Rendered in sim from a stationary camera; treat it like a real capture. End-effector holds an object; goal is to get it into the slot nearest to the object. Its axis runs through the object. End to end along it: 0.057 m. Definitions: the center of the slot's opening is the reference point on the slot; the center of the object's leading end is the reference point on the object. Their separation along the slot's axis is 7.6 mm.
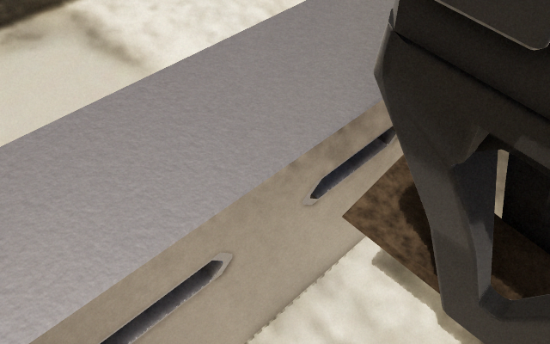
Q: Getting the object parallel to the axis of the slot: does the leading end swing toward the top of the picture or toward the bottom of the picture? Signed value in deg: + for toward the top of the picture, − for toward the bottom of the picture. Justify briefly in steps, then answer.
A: Leading end at [377, 179]
30 mm back along its center line: [472, 255]
If it were straight, that would be at [475, 252]
The difference has a component of 4.2 px toward the bottom of the picture
At about 4.14 px/mm, that's 4.2 / 4.14 = 1.0 mm
Its rear end leans asin(1.0 / 30) = 2° that way, so its leading end points toward the top of the picture
Final answer: -2
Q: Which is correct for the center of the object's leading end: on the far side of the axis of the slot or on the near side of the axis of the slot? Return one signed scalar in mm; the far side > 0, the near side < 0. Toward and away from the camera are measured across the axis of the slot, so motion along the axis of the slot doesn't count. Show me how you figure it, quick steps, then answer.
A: Leading end at [377, 179], slot at [356, 161]
Gap along the axis ≈ 7.6 mm
Pushed straight in, it lands at [355, 163]
Its miss has a component of 0.3 px to the far side
Scale that way ≈ 1.25 px/mm
Offset = 0.3 / 1.25 = 0.2 mm
Final answer: 0.2
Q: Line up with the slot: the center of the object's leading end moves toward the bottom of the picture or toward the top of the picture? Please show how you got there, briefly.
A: Leading end at [377, 179], slot at [356, 161]
Gap along the axis ≈ 7.6 mm
Pushed straight in, it lands at [355, 163]
Its miss has a component of 2.7 px toward the bottom of the picture
Scale that way ≈ 3.72 px/mm
Offset = 2.7 / 3.72 = 0.7 mm
Final answer: up
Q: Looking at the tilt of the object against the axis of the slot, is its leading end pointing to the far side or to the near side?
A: near side
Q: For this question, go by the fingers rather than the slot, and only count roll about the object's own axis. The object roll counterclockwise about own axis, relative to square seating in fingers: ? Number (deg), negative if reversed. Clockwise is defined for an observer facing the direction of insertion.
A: -6
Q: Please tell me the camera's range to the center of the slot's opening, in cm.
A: 13.9 cm
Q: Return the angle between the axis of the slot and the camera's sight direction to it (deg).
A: 70
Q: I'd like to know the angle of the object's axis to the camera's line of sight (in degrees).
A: 84
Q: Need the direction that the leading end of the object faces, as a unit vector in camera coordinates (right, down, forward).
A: [-0.74, -0.62, 0.26]
